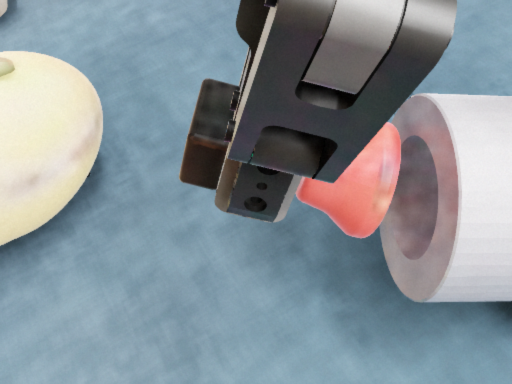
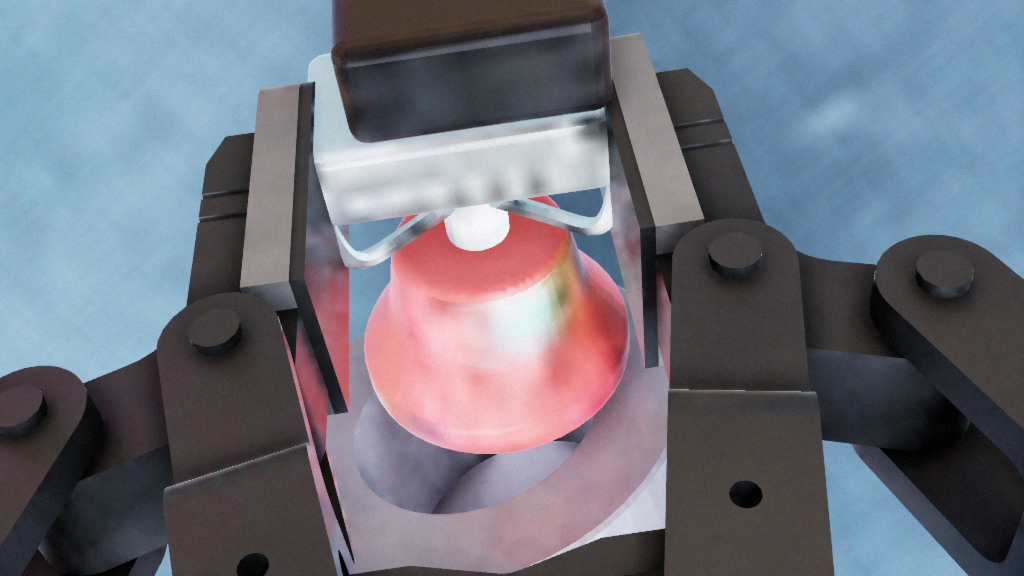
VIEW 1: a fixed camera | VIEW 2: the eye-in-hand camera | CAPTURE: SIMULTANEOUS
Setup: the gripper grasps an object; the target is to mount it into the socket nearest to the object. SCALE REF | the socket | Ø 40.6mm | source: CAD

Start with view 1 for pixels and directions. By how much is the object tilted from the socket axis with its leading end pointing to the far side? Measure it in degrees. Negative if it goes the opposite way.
-1
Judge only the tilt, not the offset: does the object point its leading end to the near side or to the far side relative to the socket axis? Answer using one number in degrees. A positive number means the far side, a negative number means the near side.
-1
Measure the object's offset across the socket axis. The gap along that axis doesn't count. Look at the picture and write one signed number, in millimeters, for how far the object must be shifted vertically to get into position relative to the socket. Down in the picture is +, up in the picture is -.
+5.1 mm
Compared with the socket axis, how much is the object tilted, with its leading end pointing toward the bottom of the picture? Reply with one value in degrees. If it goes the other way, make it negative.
13
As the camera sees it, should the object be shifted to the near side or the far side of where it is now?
the near side
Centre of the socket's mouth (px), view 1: (411, 197)
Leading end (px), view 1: (378, 181)
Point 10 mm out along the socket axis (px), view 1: (381, 197)
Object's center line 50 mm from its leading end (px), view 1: (233, 145)
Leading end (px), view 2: (499, 353)
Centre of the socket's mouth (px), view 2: (474, 410)
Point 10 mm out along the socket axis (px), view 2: (453, 365)
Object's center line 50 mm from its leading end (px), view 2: (454, 88)
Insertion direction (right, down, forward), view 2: [0.29, 0.74, 0.61]
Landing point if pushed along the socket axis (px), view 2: (517, 395)
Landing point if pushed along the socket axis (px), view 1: (405, 182)
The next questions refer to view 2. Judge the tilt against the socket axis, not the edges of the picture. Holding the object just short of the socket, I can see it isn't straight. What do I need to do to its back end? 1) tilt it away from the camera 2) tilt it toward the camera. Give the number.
1
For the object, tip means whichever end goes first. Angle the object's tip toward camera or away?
toward
